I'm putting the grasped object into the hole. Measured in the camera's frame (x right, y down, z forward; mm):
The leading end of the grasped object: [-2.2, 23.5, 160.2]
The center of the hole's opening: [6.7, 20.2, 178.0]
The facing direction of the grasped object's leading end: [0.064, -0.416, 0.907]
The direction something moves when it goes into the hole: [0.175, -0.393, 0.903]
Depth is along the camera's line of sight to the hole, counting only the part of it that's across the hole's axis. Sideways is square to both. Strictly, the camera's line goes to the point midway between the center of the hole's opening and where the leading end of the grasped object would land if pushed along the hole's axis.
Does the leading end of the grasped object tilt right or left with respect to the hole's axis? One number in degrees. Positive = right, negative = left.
-7
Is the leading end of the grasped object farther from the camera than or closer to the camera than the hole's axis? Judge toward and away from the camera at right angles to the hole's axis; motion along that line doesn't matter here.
Closer
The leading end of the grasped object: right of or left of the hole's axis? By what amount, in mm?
Left, 7 mm
